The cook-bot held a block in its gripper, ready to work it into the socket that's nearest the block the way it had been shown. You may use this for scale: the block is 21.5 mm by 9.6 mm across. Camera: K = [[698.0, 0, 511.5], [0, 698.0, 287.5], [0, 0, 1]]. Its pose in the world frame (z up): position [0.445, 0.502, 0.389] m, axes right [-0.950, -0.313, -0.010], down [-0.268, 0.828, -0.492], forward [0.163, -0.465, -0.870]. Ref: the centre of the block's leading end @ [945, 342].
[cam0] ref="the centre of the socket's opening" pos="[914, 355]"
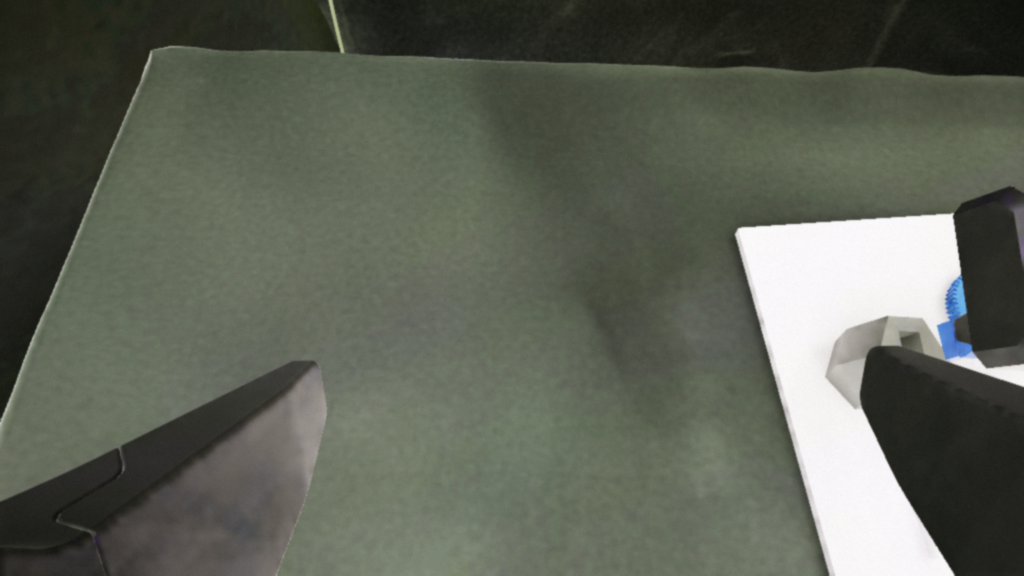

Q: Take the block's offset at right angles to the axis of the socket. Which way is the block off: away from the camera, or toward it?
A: away

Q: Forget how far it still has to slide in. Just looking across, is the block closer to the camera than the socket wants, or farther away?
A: farther away

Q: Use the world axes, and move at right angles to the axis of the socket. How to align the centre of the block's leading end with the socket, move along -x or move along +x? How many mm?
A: -x, 0.3 mm

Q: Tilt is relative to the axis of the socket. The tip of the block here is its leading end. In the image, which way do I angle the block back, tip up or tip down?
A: Tip up

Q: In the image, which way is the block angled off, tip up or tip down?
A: Tip down

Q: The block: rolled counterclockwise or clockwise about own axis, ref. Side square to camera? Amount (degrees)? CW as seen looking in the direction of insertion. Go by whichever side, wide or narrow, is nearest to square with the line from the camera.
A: clockwise, 17°

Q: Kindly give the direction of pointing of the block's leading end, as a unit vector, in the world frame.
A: [0.36, -0.01, -0.93]

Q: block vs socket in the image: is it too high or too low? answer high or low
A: high

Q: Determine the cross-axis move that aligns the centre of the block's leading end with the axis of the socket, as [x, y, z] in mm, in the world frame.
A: [-0.3, 2.7, -0.3]

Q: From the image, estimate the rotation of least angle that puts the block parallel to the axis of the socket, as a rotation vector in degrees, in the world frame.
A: [-3, -1, -1]

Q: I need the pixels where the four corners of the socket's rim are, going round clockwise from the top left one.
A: [898, 330], [919, 331], [930, 381], [908, 380]

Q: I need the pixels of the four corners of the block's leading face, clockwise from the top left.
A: [936, 325], [945, 326], [955, 360], [945, 360]

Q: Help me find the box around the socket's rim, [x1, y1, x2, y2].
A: [898, 330, 930, 381]

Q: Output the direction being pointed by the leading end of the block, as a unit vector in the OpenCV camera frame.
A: [-0.33, 0.35, 0.87]

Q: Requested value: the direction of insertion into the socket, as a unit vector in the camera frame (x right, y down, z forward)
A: [-0.33, 0.30, 0.90]

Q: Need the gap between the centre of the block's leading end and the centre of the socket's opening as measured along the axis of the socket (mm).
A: 19.1 mm

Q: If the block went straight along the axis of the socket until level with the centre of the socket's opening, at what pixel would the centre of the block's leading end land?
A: [914, 350]
